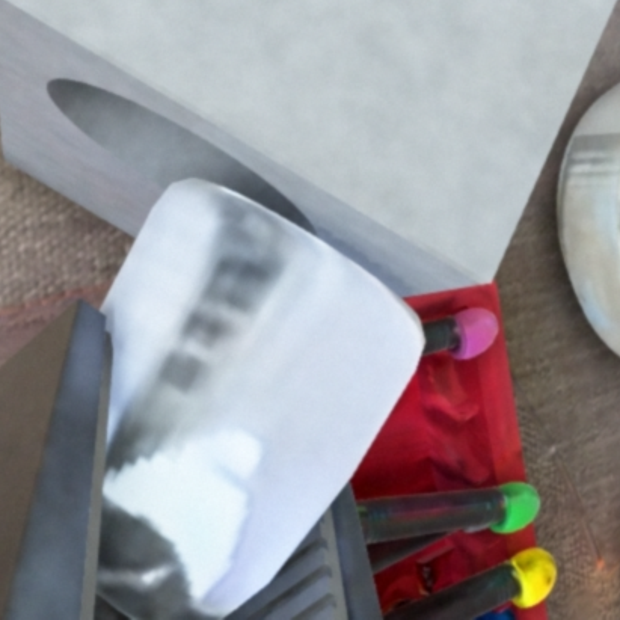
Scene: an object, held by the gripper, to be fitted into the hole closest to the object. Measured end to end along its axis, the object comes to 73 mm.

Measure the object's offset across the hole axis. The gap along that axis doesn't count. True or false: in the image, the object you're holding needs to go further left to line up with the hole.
True
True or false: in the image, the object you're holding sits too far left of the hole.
False
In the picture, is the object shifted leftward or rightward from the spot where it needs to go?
It's shifted rightward.
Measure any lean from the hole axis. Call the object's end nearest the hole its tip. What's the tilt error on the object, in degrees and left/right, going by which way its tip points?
2.7° right
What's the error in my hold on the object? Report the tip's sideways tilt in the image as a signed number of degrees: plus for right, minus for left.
2.7°
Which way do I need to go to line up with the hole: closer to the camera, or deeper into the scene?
Closer to the camera.
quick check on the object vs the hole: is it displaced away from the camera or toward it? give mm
away from the camera, 4 mm
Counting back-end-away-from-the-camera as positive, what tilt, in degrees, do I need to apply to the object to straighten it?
-3.6 degrees
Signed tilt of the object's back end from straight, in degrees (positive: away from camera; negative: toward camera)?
+3.6°
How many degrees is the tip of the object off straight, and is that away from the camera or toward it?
3.6°, toward the camera
